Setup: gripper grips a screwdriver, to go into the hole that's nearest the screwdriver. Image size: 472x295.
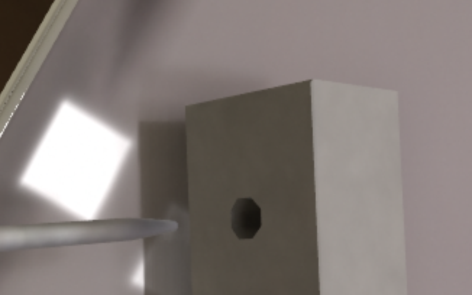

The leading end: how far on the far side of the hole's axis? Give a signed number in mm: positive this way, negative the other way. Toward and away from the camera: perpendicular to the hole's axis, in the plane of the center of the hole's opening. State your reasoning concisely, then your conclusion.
Leading end at [175, 225], hole at [244, 218]
Gap along the axis ≈ 25.0 mm
Pushed straight in, it lands at [238, 225]
Its miss has a component of 6.6 px away from the camera
Scale that way ≈ 2.64 px/mm
Offset = 6.6 / 2.64 = 2.5 mm
So: 2.5
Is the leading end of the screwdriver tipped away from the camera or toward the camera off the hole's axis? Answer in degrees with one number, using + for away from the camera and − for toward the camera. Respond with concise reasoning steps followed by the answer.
Leading end at [175, 225]
50 mm back along its center line: [26, 237]
If it were straight, that would be at [24, 225]
The difference has a component of 2.0 px toward the camera
At about 2.43 px/mm, that's 2.0 / 2.43 = 0.8 mm
Its tail end leans asin(0.8 / 50) = 1° that way, so its leading end points away from the camera
So: 1
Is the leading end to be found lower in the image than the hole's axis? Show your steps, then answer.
Leading end at [175, 225], hole at [244, 218]
Gap along the axis ≈ 25.0 mm
Pushed straight in, it lands at [238, 225]
Its miss has a component of 7.3 px down in the image
Scale that way ≈ 3.5 px/mm
Offset = 7.3 / 3.5 = 2.1 mm
So: Yes
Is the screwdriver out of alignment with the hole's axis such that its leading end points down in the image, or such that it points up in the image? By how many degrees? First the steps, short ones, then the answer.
Leading end at [175, 225]
50 mm back along its center line: [26, 237]
If it were straight, that would be at [24, 225]
The difference has a component of 11.5 px down in the image
At about 4.18 px/mm, that's 11.5 / 4.18 = 2.8 mm
Its tail end leans asin(2.8 / 50) = 3° that way, so its leading end points up in the image
So: Up, 3°
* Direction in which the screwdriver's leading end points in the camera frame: [0.77, -0.05, 0.63]
